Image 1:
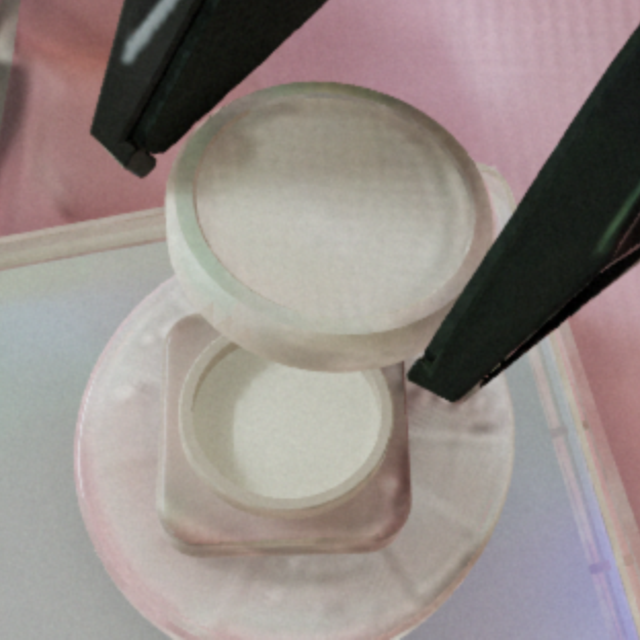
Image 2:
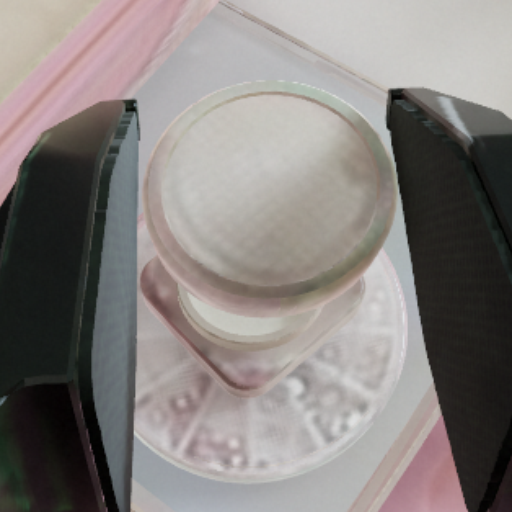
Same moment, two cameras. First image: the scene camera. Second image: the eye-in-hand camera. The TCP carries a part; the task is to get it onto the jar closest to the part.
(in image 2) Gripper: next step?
Swing the part's upper end 5.1° further from the camera, pivoting on its leading end. Shift the part 1 mm to the left and 6 mm further from the camera. Then guide it straight on.
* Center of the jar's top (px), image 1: [287, 409]
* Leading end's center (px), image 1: [329, 235]
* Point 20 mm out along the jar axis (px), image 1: [290, 346]
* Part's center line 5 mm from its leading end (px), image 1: [334, 207]
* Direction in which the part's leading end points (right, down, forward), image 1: [-0.22, 0.55, 0.80]
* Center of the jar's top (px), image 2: [253, 272]
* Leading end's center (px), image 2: [269, 205]
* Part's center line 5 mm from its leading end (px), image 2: [271, 189]
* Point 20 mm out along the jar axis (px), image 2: [257, 219]
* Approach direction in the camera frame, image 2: [-0.01, 0.56, 0.83]
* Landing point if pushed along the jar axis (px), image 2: [259, 306]
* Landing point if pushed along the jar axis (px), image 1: [314, 370]
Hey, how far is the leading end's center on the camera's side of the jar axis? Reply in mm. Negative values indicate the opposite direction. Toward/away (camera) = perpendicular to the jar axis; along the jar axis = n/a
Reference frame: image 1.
-5
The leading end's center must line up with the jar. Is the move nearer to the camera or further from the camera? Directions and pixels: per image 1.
Nearer
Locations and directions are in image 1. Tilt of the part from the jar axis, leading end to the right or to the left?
Left
